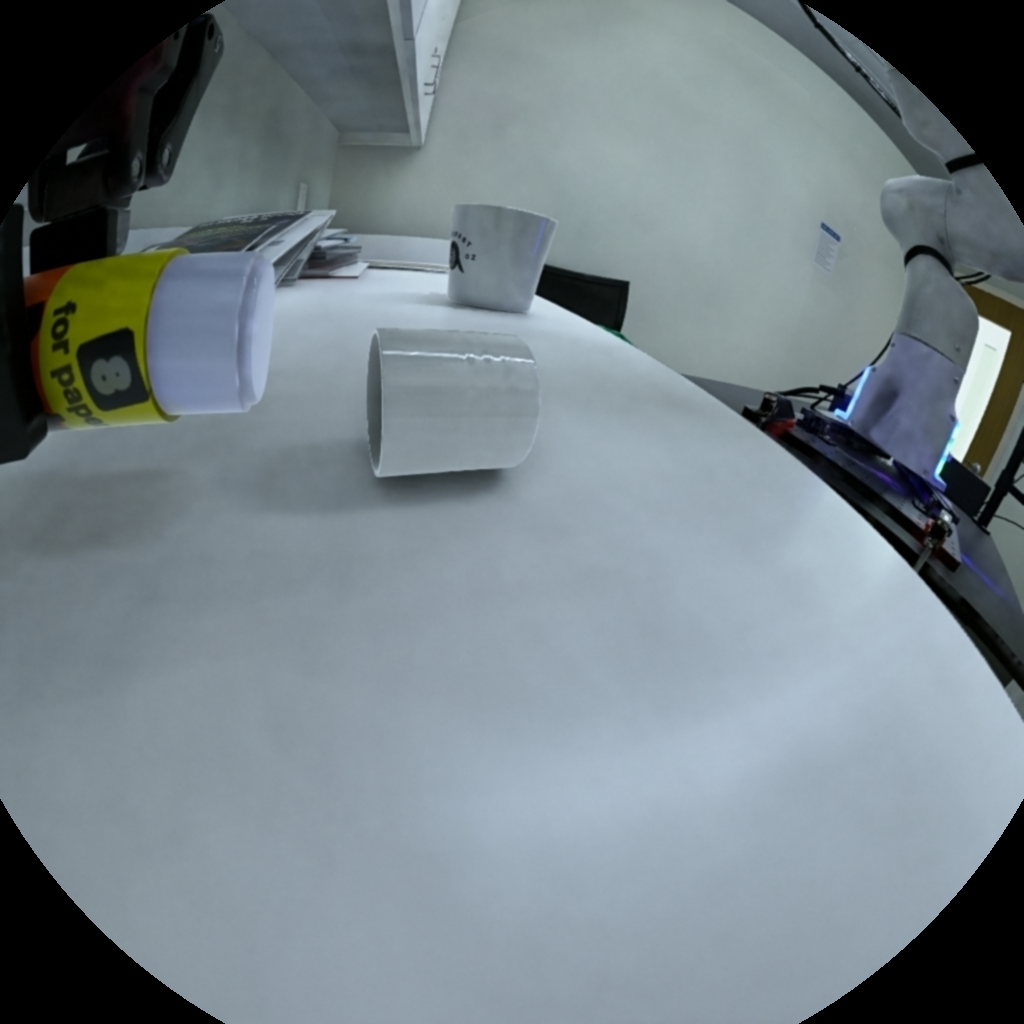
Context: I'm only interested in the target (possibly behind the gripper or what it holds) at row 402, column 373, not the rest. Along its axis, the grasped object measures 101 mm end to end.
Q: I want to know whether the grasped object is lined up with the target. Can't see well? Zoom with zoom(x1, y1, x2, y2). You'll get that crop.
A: zoom(30, 130, 490, 590)
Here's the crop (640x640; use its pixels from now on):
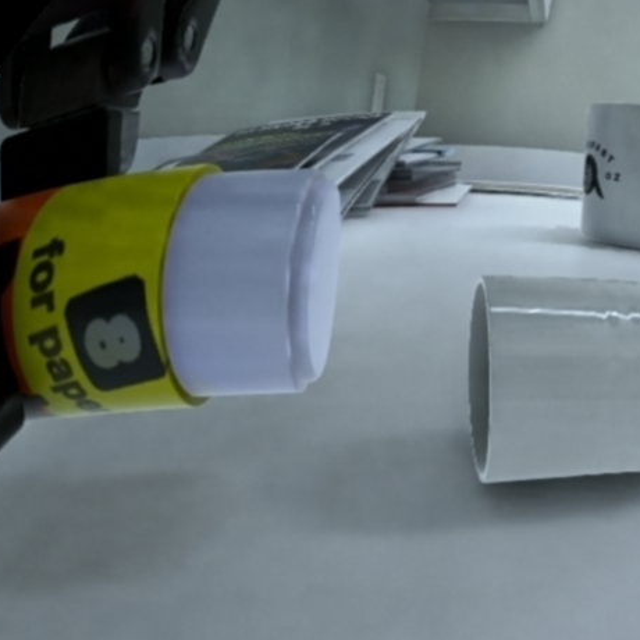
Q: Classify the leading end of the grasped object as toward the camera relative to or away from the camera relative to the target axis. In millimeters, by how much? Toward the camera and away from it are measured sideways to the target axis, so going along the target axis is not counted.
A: 8.2 mm toward
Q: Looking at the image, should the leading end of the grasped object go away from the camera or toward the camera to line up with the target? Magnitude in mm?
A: 8.2 mm away
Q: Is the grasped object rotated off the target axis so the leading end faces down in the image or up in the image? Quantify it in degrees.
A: 4° down
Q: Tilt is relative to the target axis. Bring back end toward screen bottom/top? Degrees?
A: Toward screen bottom, 4°
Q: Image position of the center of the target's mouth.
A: (477, 379)
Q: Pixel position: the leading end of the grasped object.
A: (325, 280)
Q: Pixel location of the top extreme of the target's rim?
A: (479, 282)
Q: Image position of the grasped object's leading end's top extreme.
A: (338, 182)
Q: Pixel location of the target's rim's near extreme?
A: (490, 388)
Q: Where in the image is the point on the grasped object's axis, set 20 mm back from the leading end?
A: (176, 287)
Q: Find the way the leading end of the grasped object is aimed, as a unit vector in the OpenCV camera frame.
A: [0.89, -0.03, 0.46]
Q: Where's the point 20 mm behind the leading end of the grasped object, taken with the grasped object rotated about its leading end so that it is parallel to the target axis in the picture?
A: (177, 299)
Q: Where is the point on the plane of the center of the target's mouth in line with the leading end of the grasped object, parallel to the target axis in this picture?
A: (486, 273)
